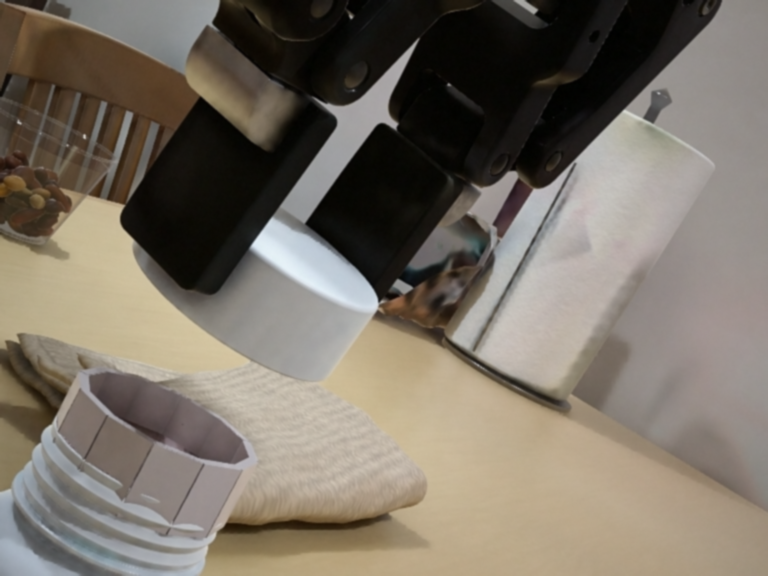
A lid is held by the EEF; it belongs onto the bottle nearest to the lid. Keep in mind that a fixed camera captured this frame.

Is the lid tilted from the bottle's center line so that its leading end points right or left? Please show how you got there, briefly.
Leading end at (233, 307)
10 mm back along its center line: (263, 265)
If it were straight, that would be at (257, 260)
The difference has a component of 7.0 px right
At about 5.4 px/mm, that's 7.0 / 5.4 = 1.3 mm
Its rear end leans asin(1.3 / 10) = 7° that way, so its leading end points left
Final answer: left
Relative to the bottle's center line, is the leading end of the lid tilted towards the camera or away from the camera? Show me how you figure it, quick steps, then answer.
Leading end at (233, 307)
10 mm back along its center line: (263, 265)
If it were straight, that would be at (257, 260)
The difference has a component of 0.8 px towards the camera
At about 0.77 px/mm, that's 0.8 / 0.77 = 1.0 mm
Its rear end leans asin(1.0 / 10) = 6° that way, so its leading end points away from the camera
Final answer: away
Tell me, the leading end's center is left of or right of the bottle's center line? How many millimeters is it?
1.1 mm right
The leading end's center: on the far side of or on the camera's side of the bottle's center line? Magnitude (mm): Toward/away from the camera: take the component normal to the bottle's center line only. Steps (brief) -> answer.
Leading end at (233, 307), bottle at (169, 415)
Gap along the axis ≈ 25.2 mm
Pushed straight on, it lands at (172, 423)
Its miss has a component of 5.3 px towards the camera
Scale that way ≈ 1.5 px/mm
Offset = 5.3 / 1.5 = 3.5 mm
Final answer: 3.5 mm to the camera's side
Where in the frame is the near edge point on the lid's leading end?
(214, 339)
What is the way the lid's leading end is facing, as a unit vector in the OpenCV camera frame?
[-0.58, 0.79, 0.20]
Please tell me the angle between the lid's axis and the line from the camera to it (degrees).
74
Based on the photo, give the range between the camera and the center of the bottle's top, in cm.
24.1 cm
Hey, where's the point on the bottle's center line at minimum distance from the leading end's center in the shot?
(229, 301)
